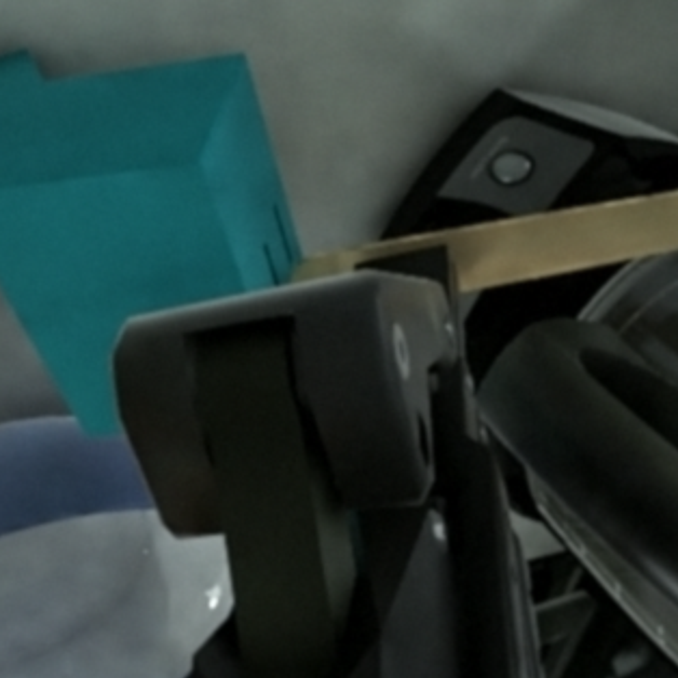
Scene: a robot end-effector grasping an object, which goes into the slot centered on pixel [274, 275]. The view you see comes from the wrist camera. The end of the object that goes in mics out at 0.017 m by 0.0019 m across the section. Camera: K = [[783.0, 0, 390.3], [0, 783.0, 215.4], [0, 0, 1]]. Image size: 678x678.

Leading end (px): (289, 292)
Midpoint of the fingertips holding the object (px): (405, 273)
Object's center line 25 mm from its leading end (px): (395, 273)
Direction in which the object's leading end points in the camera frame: [-0.98, 0.18, 0.04]
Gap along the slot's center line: 0.2 cm
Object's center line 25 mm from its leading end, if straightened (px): (396, 279)
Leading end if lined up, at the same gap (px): (282, 274)
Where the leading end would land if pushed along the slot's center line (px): (282, 292)
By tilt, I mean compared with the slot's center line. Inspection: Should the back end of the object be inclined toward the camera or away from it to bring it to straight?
The back end should be inclined 3° toward the camera.
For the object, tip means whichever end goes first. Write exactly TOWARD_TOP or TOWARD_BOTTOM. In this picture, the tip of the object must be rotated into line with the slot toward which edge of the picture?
TOWARD_TOP
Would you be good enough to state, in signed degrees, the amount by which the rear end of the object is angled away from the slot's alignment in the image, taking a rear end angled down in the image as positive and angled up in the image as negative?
-3°
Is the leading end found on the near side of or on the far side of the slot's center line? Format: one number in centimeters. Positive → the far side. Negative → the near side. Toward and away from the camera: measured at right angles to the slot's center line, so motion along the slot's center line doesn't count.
0.5
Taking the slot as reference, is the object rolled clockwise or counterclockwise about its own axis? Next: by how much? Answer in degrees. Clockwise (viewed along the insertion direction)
5° clockwise
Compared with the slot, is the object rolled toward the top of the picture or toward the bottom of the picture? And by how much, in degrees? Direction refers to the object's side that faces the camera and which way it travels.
5° up
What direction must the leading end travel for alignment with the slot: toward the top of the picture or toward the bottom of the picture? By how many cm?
0.4 cm up
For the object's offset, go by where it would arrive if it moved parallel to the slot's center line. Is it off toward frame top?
No
